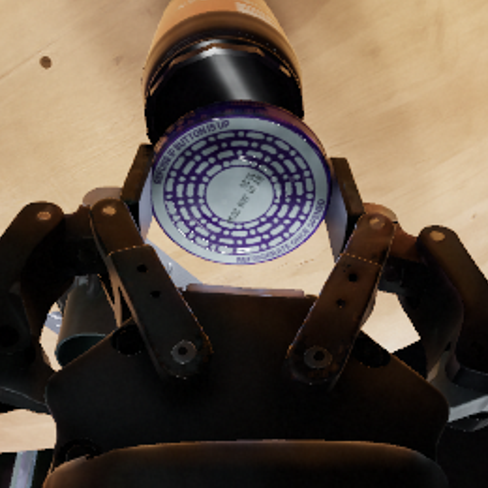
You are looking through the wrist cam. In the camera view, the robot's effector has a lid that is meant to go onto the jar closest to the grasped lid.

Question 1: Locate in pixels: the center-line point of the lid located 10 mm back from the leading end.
(239,198)

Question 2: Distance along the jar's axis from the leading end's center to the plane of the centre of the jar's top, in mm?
12 mm

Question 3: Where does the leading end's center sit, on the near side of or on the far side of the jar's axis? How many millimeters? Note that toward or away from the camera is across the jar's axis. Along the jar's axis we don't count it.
far side, 19 mm

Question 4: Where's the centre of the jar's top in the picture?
(225,124)

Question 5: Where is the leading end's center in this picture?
(239,183)

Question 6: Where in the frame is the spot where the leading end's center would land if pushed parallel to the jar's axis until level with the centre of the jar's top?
(237,166)

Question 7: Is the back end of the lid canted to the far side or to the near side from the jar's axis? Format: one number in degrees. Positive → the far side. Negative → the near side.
-2

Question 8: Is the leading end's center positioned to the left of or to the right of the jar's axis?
right

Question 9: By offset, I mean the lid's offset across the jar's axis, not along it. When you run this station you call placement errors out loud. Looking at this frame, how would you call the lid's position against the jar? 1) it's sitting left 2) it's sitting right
2

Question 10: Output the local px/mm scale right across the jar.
2.7

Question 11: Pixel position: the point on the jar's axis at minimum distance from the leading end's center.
(227,140)

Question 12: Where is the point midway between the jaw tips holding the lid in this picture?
(239,165)

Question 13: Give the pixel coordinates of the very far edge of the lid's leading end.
(247,251)
